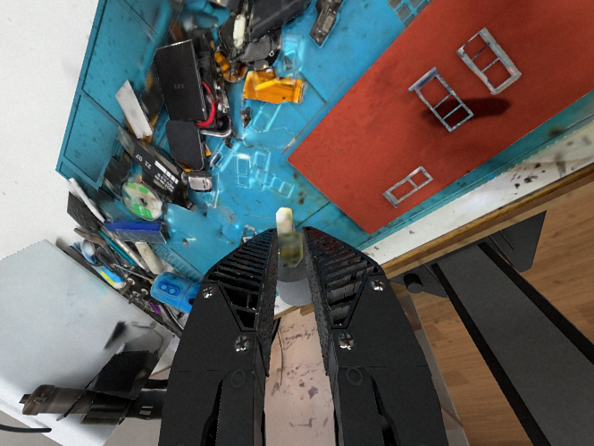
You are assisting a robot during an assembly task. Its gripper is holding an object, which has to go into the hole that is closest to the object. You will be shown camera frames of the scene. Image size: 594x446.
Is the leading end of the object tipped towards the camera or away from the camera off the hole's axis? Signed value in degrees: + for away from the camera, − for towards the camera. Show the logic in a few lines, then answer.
If it were straight, the object would be seen about 51° from end-on
It's seen about 47° from end-on
Its back end leans 51 - 47 = 4° towards the camera, so its leading end points away from the camera
Answer: +4
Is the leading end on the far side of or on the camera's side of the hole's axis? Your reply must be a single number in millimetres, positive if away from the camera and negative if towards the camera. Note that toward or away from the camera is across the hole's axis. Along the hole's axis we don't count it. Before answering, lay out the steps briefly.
Leading end at (293, 266), hole at (294, 263)
Gap along the axis ≈ 1.0 mm
Pushed straight in, it lands at (293, 268)
Its miss has a component of 4.6 px towards the camera
Scale that way ≈ 0.96 px/mm
Offset = 4.6 / 0.96 = 4.8 mm
Answer: -4.8
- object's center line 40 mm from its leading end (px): (281, 215)
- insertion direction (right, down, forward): [0.28, 0.88, 0.38]
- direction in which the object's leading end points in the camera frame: [0.20, 0.88, 0.43]
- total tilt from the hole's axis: 6 degrees
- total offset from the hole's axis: 5.0 mm
